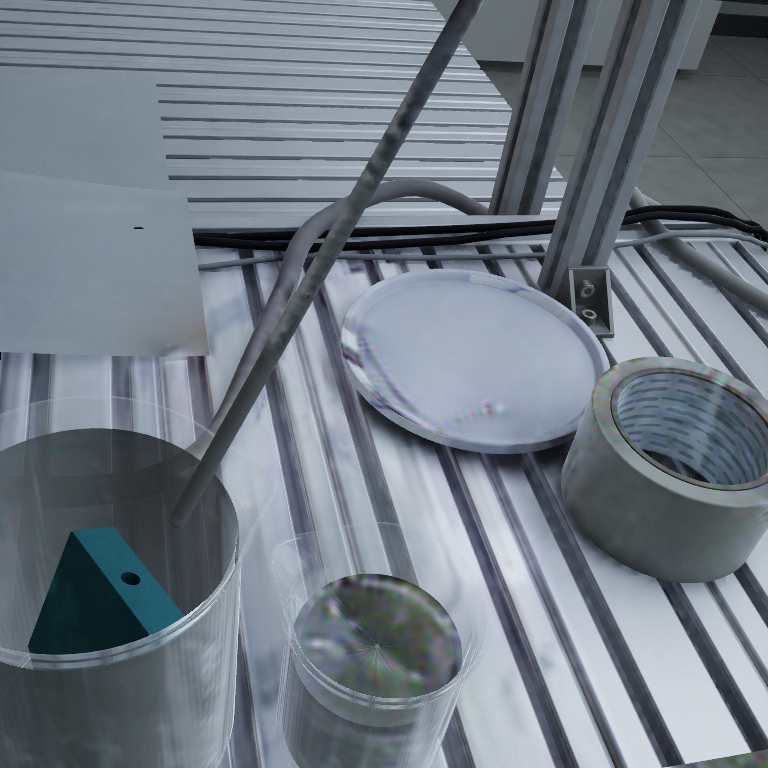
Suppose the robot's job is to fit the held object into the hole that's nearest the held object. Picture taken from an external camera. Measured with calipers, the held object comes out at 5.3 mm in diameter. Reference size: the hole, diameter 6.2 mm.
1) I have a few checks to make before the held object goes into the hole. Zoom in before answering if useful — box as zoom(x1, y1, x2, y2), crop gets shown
zoom(70, 450, 250, 630)
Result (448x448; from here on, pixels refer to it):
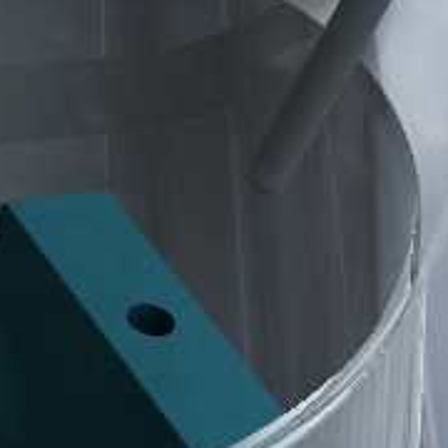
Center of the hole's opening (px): (150, 320)
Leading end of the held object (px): (259, 188)
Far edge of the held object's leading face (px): (263, 177)
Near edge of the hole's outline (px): (144, 334)
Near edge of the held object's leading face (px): (255, 198)
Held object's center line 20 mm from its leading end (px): (329, 64)
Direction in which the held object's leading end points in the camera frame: [-0.50, 0.80, 0.33]
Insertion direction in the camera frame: [-0.41, 0.85, 0.32]
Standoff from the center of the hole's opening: 22.8 mm
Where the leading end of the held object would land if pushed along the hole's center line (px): (198, 332)
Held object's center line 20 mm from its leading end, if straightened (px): (315, 55)
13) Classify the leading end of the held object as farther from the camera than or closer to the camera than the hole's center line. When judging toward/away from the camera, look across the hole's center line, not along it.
Farther
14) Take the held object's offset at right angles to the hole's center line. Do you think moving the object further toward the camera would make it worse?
No
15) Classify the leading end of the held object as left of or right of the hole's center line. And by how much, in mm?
Right, 6.1 mm
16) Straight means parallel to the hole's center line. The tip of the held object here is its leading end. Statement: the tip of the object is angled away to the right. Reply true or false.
false
